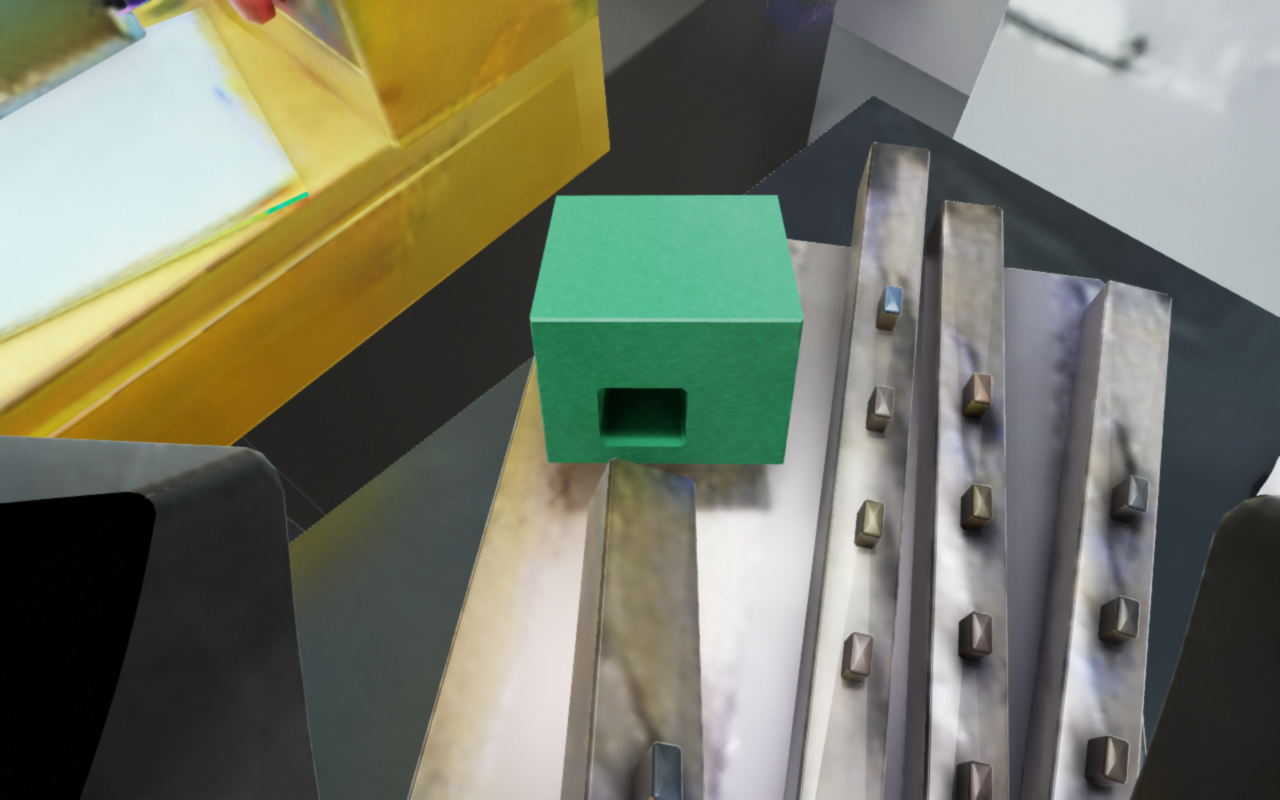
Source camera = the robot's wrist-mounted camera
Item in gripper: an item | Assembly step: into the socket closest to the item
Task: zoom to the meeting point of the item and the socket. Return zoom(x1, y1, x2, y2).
zoom(430, 300, 930, 800)
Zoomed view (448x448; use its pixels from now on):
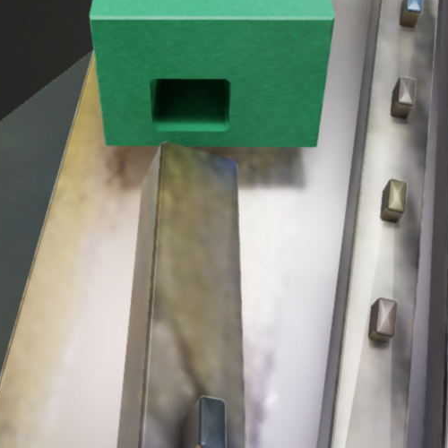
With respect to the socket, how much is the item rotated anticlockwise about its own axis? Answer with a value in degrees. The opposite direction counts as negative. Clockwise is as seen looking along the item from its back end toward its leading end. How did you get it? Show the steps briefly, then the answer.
Across its leading end, its midline runs from (151, 160) to (226, 179)
Matched to the socket, that would run from (149, 169) to (228, 170)
So it's rolled about 20° clockwise
Answer: -20
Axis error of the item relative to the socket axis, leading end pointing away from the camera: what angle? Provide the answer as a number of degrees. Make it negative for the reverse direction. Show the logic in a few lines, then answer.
If it were straight, the item would be seen about 47° from end-on
It's seen about 48° from end-on
Its back end leans 48 - 47 = 1° further from the camera, so its leading end points nearer to the camera
Answer: -1
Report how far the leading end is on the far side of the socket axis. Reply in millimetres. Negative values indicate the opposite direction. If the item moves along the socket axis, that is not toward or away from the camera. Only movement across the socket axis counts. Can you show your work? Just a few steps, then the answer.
Leading end at (189, 170), socket at (190, 105)
Gap along the axis ≈ 17.0 mm
Pushed straight in, it lands at (190, 119)
Its miss has a component of 13.2 px further from the camera
Scale that way ≈ 3.03 px/mm
Offset = 13.2 / 3.03 = 4.4 mm
Answer: 4.4
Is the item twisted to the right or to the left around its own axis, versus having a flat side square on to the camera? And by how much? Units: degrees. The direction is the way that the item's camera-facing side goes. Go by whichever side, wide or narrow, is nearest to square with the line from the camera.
18 degrees right
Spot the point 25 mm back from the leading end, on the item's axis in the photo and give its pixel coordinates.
(186, 262)
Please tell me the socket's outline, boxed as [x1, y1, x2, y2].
[149, 78, 230, 131]
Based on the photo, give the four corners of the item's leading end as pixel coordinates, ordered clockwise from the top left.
(162, 137), (239, 157), (213, 200), (141, 182)
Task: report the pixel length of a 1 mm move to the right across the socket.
4.1
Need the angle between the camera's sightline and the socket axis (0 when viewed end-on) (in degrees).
42
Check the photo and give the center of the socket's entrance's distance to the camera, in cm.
17.9 cm
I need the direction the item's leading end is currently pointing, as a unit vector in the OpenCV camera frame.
[0.03, -0.67, 0.75]
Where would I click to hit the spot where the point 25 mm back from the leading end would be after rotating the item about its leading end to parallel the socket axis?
(186, 261)
